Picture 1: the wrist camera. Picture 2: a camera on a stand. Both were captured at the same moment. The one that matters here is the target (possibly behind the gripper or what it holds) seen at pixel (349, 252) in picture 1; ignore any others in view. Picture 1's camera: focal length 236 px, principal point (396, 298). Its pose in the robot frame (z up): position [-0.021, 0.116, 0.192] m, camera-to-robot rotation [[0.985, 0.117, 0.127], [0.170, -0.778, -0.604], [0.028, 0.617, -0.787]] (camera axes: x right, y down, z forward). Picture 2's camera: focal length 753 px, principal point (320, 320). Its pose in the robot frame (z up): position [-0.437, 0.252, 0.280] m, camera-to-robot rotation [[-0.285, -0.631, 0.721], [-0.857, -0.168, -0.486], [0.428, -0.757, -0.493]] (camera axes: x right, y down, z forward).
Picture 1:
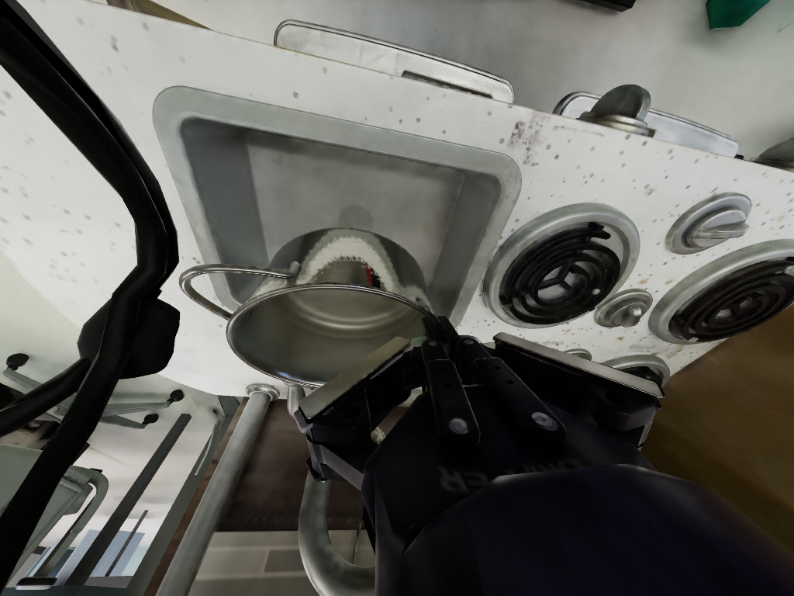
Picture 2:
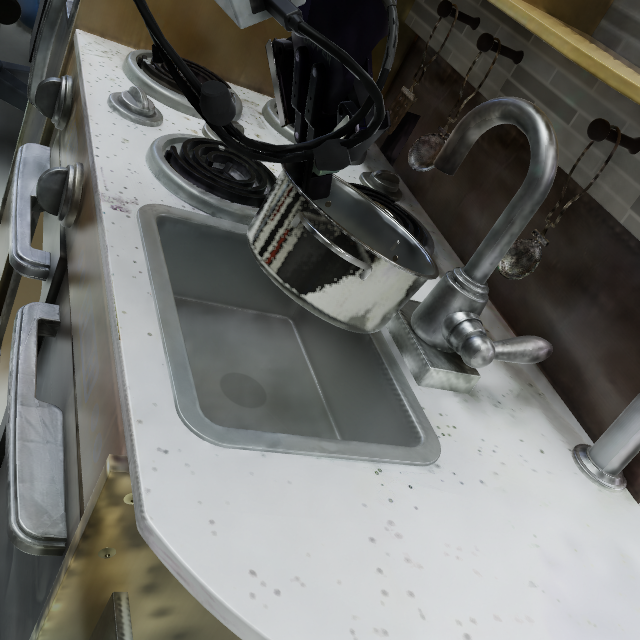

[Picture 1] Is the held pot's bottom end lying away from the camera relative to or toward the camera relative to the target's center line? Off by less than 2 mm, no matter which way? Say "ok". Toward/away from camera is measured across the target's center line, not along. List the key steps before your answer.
Picture 1: leading end at (351, 284), target at (349, 252)
Picture 2: leading end at (311, 284), target at (280, 320)
Let g be the gap along the axis, d the offset away from picture 1's camera, and s the offset to the right in picture 1
s ≈ 7.7 mm
In picture 1 it looks 24.1 mm out along the axis: 0.48 g + 0.88 d - 0.03 s = 24.1
In picture 2 it looks 32.5 mm out along the axis: 0.86 g + 0.19 d + 0.48 s = 32.5
Solving: g = 31.1 mm, d = 10.7 mm
Answer: Away
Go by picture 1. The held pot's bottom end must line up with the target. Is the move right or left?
Left
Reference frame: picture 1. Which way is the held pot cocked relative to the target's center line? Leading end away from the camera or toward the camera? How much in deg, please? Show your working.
If it were straight, the held pot would be seen about 36° from end-on
It's seen about 47° from end-on
Its back end leans 47 - 36 = 11° away from the camera, so its leading end points toward the camera
Answer: Toward, 11°
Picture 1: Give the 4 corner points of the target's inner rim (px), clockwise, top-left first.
(170, 111), (509, 177), (445, 328), (234, 306)
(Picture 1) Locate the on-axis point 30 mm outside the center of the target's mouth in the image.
(344, 270)
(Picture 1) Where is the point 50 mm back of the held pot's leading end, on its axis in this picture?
(345, 338)
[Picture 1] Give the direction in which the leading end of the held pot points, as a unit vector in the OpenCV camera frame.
[-0.05, -0.76, 0.64]
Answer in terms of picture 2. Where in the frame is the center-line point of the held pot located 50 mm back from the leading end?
(352, 228)
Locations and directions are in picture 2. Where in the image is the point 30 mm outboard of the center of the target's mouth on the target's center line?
(298, 287)
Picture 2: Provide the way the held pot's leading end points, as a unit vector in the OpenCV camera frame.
[-0.57, 0.74, 0.34]
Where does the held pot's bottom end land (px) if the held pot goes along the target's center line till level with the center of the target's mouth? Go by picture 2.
(292, 317)
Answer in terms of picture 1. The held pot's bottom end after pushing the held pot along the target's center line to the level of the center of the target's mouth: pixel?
(355, 265)
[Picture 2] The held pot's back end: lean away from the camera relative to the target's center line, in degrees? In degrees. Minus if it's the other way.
9
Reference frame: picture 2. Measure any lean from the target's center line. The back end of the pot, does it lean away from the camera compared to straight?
Yes
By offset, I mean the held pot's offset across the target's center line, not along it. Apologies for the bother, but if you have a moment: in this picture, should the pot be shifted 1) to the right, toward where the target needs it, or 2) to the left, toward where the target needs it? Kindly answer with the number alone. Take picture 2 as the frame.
2
